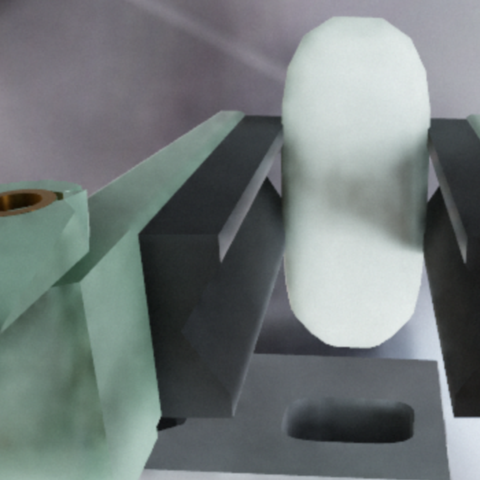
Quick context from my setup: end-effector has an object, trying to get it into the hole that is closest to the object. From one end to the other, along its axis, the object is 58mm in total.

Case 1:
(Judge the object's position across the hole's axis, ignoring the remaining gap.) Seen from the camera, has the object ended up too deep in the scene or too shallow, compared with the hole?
Too shallow
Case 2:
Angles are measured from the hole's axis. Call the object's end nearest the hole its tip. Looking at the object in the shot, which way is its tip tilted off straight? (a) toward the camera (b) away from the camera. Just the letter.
a
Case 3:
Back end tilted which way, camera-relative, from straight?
Away from the camera.
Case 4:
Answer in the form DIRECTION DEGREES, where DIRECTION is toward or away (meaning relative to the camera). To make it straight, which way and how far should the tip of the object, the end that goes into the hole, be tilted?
away 2
